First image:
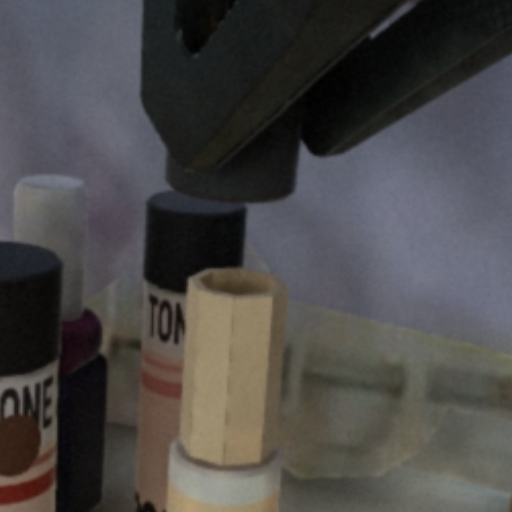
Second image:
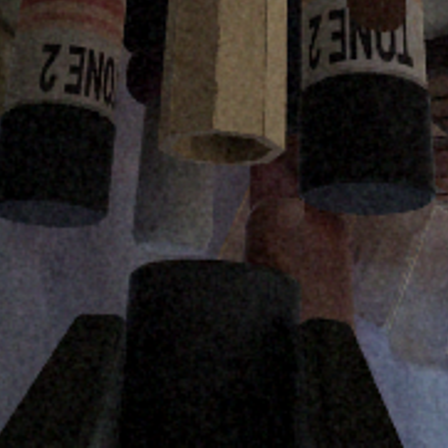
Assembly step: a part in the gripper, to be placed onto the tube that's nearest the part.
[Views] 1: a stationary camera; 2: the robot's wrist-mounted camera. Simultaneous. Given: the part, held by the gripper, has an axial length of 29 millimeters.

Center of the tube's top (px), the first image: (238, 282)
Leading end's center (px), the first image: (229, 187)
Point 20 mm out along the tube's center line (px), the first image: (247, 143)
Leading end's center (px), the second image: (215, 275)
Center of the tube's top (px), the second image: (221, 149)
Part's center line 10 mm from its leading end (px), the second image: (209, 375)
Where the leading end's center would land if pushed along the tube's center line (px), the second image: (220, 158)
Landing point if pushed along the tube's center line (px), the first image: (224, 274)

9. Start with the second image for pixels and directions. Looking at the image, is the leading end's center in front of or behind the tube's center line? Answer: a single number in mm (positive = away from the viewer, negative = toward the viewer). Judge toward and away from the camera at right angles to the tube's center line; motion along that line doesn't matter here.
3.6

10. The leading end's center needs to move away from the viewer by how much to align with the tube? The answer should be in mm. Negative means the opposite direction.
-3.6

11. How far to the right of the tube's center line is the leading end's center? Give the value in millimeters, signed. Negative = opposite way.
-0.1

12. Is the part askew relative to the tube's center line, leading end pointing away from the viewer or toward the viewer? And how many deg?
1° away

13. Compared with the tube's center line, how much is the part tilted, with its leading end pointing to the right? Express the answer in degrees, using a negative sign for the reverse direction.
1
